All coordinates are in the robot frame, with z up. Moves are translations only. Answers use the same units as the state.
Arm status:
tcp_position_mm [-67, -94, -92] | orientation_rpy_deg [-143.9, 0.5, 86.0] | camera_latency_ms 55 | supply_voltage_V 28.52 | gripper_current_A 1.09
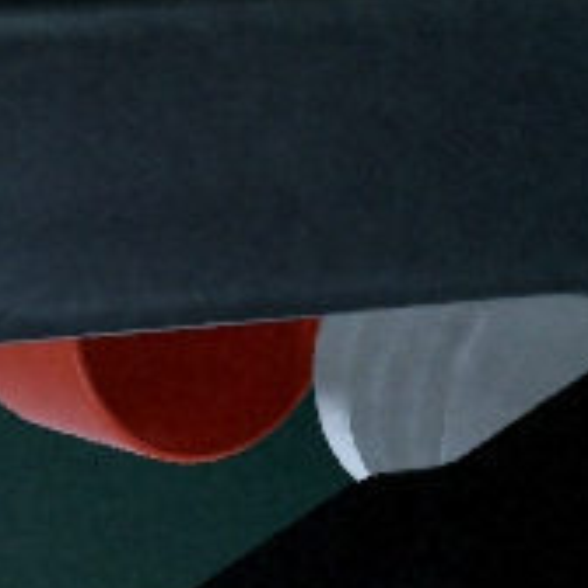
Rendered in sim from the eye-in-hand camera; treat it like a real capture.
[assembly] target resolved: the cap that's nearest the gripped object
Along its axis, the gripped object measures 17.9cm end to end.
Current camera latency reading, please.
55 ms
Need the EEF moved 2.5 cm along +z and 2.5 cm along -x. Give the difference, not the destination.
[-25, 0, 25]
